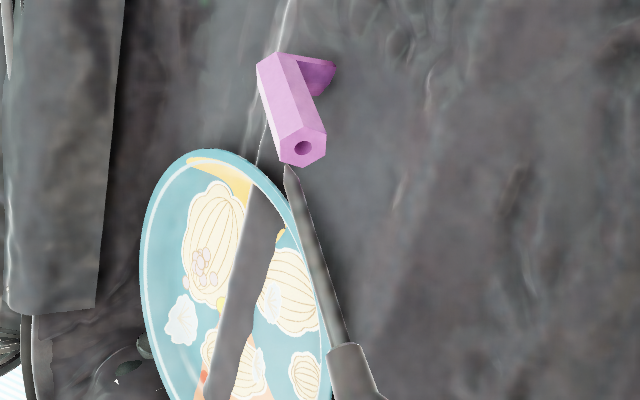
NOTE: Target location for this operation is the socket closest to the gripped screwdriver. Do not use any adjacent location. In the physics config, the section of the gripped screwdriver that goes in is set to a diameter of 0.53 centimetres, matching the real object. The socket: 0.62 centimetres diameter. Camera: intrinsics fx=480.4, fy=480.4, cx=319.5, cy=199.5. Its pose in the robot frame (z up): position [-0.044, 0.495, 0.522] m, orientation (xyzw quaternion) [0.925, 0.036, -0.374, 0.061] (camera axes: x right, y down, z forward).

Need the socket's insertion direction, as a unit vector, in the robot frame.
[-0.71, 0.60, -0.36]

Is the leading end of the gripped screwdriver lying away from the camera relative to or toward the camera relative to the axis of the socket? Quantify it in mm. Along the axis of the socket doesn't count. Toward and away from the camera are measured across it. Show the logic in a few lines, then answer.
Leading end at [286, 165], socket at [303, 148]
Gap along the axis ≈ 3.3 mm
Pushed straight in, it lands at [284, 159]
Its miss has a component of 4.9 px away from the camera
Scale that way ≈ 2.18 px/mm
Offset = 4.9 / 2.18 = 2.2 mm
Answer: 2.2 mm away

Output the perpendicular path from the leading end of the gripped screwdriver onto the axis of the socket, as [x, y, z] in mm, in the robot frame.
[5.3, 4.0, -3.7]

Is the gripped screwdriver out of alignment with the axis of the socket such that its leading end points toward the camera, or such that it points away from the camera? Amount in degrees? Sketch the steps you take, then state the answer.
Leading end at [286, 165]
50 mm back along its center line: [326, 295]
If it were straight, that would be at [324, 288]
The difference has a component of 7.9 px away from the camera
At about 1.93 px/mm, that's 7.9 / 1.93 = 4.1 mm
Its rear end leans asin(4.1 / 50) = 5° that way, so its leading end points toward the camera
Answer: 5 degrees toward
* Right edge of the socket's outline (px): [311, 145]
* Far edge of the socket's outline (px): [305, 154]
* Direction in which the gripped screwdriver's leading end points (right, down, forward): [-0.26, -0.76, 0.60]
